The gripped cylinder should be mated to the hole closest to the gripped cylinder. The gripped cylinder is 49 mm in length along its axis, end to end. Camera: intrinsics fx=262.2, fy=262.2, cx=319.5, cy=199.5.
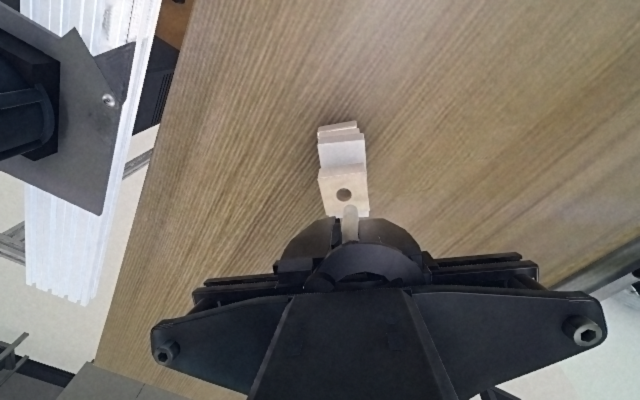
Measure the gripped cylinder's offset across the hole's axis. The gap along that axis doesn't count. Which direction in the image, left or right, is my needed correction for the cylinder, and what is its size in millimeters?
Left, 3.9 mm

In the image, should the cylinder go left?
Yes

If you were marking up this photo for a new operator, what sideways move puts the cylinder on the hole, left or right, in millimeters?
Left, 3.9 mm

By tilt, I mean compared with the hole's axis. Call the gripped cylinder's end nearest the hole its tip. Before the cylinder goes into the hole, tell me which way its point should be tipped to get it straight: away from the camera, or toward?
Toward

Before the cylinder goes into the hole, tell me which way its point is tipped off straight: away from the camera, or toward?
Away
